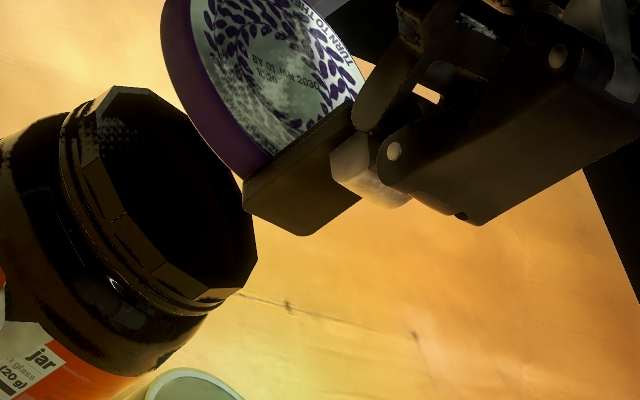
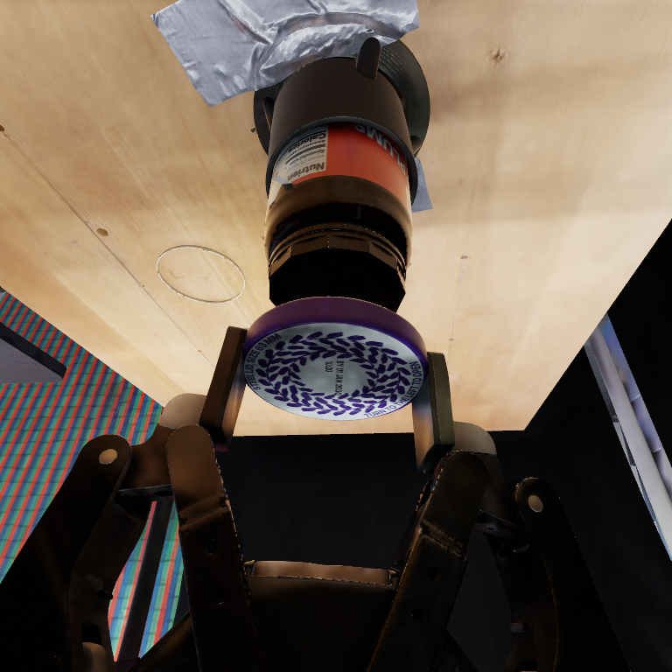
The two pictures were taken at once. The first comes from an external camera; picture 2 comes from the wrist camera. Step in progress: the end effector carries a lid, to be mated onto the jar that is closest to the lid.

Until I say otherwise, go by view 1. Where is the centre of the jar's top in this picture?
x=178, y=185
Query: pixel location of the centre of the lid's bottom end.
x=259, y=96
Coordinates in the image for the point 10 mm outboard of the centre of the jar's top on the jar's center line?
x=207, y=165
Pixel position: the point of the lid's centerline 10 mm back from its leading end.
x=288, y=74
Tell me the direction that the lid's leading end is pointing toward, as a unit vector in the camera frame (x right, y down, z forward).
[-0.70, 0.50, 0.50]
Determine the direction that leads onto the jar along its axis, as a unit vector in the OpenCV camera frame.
[-0.76, 0.50, 0.43]
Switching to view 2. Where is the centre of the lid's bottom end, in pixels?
x=334, y=356
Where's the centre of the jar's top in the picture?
x=336, y=296
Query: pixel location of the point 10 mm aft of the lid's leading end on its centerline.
x=333, y=380
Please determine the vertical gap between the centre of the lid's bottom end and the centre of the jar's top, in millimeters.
36
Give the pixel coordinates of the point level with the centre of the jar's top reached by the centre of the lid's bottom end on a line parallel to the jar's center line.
x=337, y=281
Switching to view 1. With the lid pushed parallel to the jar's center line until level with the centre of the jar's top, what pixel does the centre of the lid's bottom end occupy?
x=151, y=171
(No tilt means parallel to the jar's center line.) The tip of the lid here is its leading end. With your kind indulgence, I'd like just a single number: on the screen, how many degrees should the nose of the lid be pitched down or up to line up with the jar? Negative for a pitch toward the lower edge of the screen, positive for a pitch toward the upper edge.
+2°
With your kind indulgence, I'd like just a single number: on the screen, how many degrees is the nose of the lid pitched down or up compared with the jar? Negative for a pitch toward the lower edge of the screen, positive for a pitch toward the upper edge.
-2°
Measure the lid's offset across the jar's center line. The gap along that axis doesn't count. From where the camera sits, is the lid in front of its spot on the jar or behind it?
in front
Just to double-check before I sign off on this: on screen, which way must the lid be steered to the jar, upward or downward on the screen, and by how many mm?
Downward, 7 mm
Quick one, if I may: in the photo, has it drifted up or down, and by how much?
Up, 7 mm
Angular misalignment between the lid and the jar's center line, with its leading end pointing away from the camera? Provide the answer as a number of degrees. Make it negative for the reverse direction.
5
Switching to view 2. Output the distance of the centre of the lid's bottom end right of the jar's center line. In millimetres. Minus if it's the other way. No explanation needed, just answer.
0
